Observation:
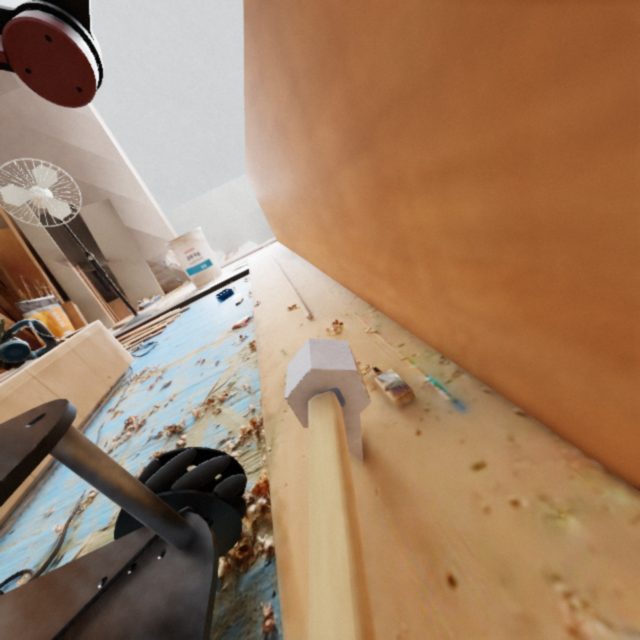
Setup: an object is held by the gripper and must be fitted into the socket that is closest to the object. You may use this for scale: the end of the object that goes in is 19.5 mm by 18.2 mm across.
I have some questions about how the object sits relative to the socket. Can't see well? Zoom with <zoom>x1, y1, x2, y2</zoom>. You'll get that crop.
<zoom>260, 380, 420, 540</zoom>
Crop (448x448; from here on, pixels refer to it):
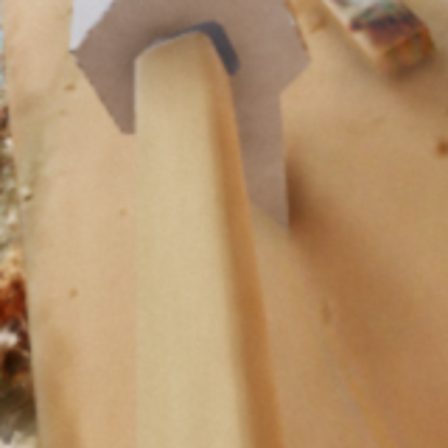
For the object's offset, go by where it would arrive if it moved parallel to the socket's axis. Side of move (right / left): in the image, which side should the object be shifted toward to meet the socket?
Right
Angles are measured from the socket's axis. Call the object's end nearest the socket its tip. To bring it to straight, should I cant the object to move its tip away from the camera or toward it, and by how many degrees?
Tip toward the camera, 5°
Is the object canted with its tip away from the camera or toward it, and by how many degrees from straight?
Tip away from the camera, 5°
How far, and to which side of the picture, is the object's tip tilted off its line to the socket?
2° to the right
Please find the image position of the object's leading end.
(181, 63)
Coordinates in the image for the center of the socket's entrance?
(193, 58)
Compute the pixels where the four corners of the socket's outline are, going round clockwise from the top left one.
(140, 46), (217, 16), (244, 70), (171, 98)
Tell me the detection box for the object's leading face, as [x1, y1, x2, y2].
[135, 24, 227, 100]
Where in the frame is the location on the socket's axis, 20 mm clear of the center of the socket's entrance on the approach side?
(202, 119)
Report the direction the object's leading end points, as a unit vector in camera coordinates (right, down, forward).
[-0.03, -0.36, 0.93]
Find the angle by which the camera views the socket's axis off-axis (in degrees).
42°
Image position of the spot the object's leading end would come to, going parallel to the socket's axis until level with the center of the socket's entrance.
(180, 52)
